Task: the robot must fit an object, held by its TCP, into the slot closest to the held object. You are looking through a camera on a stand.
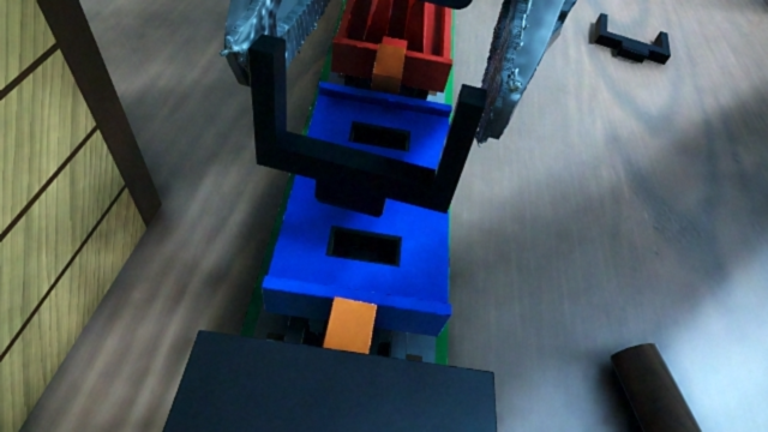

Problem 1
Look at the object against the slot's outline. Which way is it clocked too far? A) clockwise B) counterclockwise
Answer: A
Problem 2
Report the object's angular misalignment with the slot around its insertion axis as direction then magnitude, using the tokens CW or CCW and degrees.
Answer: CW 8.2
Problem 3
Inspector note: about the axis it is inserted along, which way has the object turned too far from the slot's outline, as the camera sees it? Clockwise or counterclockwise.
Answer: clockwise
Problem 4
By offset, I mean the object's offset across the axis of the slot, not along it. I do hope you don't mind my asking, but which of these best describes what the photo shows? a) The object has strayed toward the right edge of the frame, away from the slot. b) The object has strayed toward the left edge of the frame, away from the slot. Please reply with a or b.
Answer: b
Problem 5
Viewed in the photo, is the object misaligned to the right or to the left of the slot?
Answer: Left
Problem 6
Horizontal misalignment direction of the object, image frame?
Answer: left
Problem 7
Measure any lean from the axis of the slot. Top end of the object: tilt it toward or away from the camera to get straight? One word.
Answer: toward
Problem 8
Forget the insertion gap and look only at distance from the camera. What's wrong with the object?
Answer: Too far from the camera.
